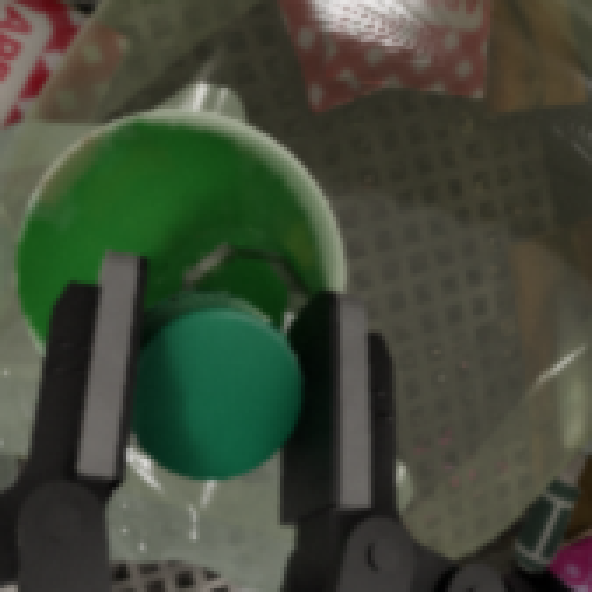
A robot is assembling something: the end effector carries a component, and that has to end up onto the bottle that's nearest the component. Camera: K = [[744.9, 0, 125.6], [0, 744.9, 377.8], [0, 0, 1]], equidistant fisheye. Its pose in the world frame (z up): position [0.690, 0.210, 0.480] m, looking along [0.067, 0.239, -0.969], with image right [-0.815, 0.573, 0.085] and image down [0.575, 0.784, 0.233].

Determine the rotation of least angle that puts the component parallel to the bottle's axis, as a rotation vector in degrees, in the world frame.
[1, -2, 0]

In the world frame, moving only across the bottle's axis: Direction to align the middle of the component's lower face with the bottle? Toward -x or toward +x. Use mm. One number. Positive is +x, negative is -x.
-14

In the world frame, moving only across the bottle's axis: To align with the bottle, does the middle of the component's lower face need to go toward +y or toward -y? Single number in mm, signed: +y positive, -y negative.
-2

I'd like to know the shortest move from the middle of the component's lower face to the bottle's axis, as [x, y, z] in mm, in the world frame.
[-14.4, -2.1, 0.0]

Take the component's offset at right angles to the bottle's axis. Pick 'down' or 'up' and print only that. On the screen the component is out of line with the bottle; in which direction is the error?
down

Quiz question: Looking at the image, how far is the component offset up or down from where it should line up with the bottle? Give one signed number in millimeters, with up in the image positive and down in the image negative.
-10 mm

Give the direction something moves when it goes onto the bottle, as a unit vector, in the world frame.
[0.00, 0.00, -1.00]

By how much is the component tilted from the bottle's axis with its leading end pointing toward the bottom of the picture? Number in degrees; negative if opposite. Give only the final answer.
-1.8

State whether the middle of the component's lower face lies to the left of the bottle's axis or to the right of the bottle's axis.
left

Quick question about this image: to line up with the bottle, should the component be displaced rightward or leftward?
It should be displaced rightward.

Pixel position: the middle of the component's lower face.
(200, 373)

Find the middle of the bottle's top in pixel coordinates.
(251, 315)

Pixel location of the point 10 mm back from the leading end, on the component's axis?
(210, 388)

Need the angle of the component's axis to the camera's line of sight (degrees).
17.8

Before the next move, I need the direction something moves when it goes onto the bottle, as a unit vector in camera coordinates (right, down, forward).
[-0.09, -0.23, 0.97]

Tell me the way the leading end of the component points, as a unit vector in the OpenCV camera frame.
[-0.07, -0.26, 0.96]

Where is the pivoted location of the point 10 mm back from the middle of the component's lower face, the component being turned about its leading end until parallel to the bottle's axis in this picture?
(211, 386)

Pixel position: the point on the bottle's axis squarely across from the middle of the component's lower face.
(258, 319)

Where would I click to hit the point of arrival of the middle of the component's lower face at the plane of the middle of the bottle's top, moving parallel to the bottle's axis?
(196, 367)
